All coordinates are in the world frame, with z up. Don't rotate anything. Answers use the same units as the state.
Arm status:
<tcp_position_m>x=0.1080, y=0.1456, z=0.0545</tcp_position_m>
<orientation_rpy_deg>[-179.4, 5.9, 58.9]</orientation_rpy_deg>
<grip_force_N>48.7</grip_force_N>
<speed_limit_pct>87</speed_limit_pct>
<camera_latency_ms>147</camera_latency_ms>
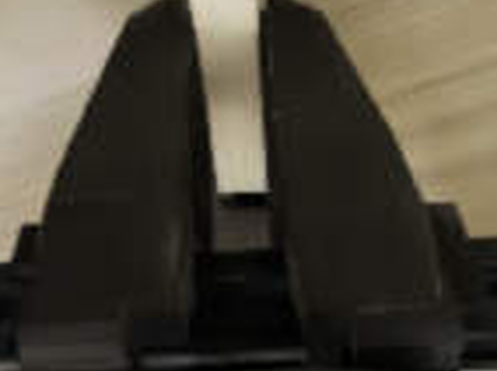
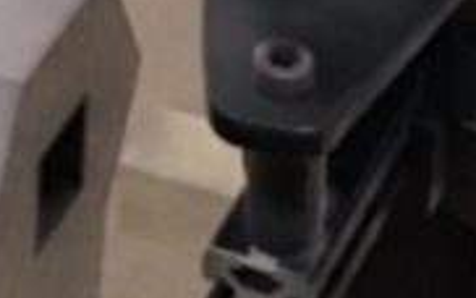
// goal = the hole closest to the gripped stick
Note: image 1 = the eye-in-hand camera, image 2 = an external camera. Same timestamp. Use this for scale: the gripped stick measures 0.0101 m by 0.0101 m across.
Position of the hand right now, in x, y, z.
x=0.1080, y=0.1456, z=0.0545
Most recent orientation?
[-179.4, 5.9, 58.9]
